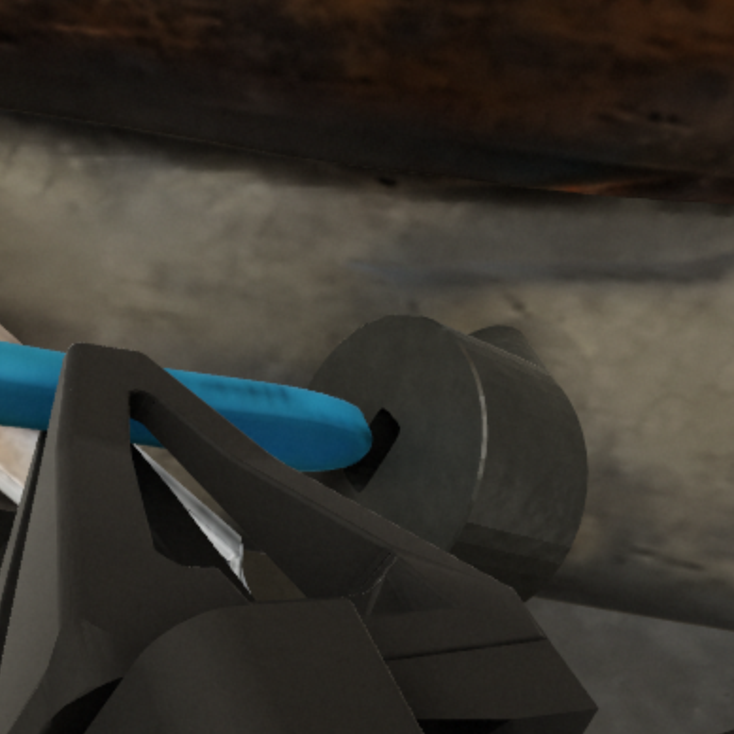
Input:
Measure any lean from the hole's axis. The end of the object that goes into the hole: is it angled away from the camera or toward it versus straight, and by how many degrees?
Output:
Away from the camera, 2°

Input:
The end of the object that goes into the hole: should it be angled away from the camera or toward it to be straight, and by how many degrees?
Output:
Toward the camera, 2°

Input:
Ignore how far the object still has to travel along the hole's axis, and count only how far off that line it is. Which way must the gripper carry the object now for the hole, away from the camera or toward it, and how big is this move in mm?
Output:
Toward the camera, 2 mm.

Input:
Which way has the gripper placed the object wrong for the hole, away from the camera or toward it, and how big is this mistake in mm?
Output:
Away from the camera, 2 mm.

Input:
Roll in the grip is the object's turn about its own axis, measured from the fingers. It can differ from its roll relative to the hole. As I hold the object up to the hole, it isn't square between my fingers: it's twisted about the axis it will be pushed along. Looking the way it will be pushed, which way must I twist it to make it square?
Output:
Counterclockwise

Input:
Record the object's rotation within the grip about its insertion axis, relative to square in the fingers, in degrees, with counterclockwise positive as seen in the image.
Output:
-6°

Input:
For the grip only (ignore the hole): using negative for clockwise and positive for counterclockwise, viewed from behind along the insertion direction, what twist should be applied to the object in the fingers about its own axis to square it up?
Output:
6°

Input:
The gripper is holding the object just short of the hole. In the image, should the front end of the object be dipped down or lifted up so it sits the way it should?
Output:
down

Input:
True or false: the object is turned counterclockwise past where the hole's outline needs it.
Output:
False

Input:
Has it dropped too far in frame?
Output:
No

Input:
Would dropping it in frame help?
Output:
Yes
